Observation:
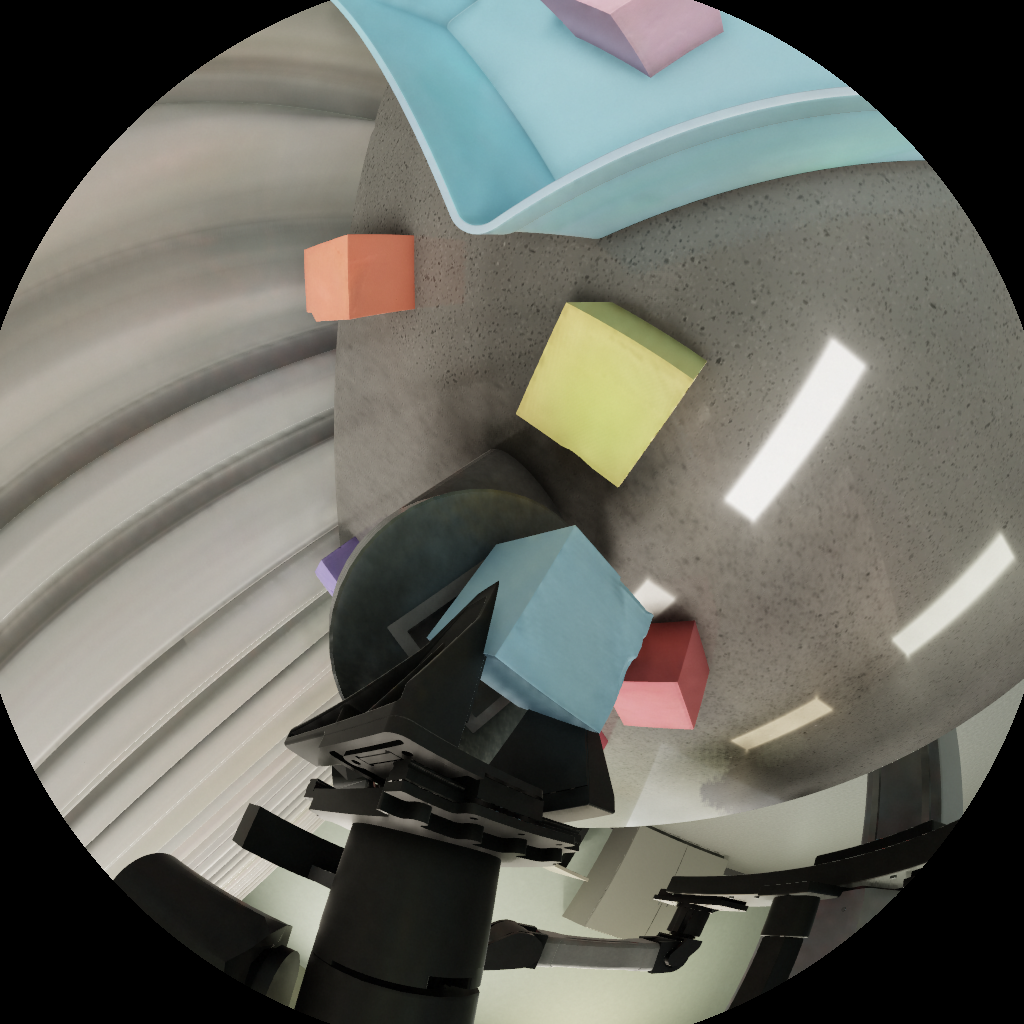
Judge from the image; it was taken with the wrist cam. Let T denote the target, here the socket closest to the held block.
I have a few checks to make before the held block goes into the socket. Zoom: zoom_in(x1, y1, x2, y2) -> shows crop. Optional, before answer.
zoom_in(320, 500, 610, 790)
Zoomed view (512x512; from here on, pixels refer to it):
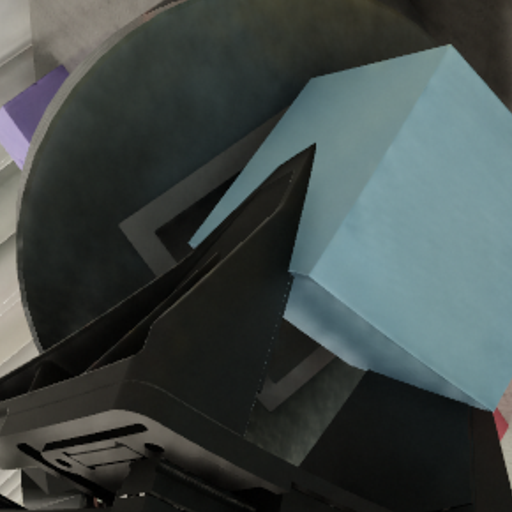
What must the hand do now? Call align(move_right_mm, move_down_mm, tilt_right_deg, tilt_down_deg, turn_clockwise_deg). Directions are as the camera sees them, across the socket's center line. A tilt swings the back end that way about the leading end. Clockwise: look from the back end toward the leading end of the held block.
align(-6.4, 10.3, -7, 10, 14)
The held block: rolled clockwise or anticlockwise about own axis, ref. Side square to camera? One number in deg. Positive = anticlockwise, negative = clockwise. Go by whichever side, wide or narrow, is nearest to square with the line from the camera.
-31
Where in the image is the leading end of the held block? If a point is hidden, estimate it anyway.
[328, 225]
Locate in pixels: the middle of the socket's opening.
[296, 253]
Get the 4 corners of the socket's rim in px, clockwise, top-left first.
[154, 231], [321, 109], [415, 266], [274, 384]
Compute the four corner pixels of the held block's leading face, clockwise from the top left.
[309, 76], [439, 206], [347, 364], [186, 243]
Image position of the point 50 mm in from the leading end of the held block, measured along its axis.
[447, 235]
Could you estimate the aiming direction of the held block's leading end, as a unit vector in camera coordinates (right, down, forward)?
[-0.56, 0.20, 0.80]
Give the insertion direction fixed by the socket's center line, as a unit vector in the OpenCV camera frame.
[-0.46, 0.04, 0.89]
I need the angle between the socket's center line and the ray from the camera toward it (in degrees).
29°
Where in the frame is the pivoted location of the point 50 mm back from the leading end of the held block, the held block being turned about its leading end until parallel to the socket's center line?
[427, 275]
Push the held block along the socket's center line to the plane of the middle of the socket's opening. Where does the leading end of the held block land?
[316, 218]
